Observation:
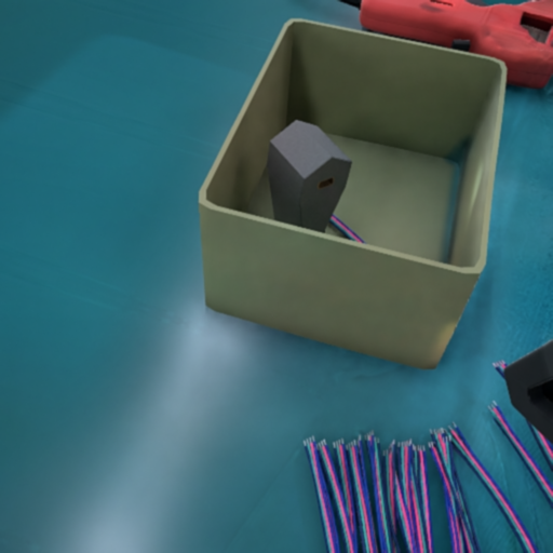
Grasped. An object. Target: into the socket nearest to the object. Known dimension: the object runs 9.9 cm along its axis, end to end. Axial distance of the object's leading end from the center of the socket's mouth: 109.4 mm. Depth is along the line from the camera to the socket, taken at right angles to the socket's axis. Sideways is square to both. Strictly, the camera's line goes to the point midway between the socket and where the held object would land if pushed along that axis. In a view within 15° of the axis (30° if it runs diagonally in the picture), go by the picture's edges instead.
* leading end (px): (497, 362)
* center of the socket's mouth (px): (325, 183)
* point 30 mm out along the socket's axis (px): (365, 226)
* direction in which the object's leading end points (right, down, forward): [-0.37, -0.62, 0.70]
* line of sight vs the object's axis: 63°
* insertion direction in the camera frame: [-0.53, -0.69, 0.49]
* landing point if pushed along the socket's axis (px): (326, 178)
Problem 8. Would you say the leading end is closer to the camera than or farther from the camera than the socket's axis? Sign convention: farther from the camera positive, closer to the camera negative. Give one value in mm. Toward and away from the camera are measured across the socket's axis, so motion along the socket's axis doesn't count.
-2.2
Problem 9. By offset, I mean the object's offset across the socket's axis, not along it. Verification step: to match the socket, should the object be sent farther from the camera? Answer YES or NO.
YES
